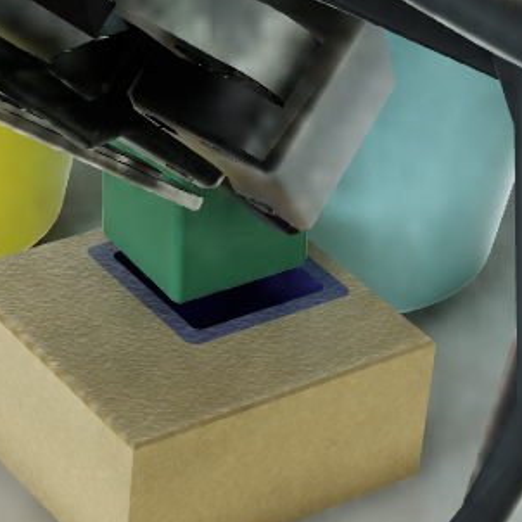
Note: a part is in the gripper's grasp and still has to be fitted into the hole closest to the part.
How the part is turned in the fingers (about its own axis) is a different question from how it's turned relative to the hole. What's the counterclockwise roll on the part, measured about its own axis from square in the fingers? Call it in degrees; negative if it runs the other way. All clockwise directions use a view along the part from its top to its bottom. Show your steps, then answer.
Across its bottom, its midline runs from (137, 270) to (268, 230)
Square in the fingers, that would run from (151, 280) to (253, 220)
So it's rolled about 18° clockwise
Answer: -18

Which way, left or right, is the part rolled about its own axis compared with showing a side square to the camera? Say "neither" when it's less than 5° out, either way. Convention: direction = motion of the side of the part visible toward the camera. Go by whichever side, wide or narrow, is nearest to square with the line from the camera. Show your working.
Across its bottom, its midline runs from (137, 270) to (268, 230)
Square to the camera, that would run from (127, 248) to (280, 251)
So it's rolled about 31° right
Answer: Right

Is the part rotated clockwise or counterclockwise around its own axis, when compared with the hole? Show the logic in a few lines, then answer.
Across its bottom, its midline runs from (137, 270) to (268, 230)
Matched to the hole, that would run from (139, 272) to (266, 228)
So it's rolled about 3° clockwise
Answer: Clockwise

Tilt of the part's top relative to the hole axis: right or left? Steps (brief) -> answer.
Bottom at (204, 250)
10 mm back along its center line: (205, 200)
If it were straight, that would be at (208, 200)
The difference has a component of 2.9 px left
At about 5.95 px/mm, that's 2.9 / 5.95 = 0.5 mm
Its top leans asin(0.5 / 10) = 3° that way, so its bottom points right
Answer: Left

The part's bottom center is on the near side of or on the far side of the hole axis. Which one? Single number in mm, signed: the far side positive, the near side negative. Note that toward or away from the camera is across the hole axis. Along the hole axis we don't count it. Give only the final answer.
1.5

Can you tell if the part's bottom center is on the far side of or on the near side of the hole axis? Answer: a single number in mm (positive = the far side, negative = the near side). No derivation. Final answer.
1.5
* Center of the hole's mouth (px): (218, 271)
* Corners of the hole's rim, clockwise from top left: (109, 253), (238, 215), (327, 288), (196, 331)
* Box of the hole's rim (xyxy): [109, 215, 327, 331]
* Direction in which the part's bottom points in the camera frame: [-0.07, 0.86, 0.50]
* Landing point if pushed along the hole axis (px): (202, 265)
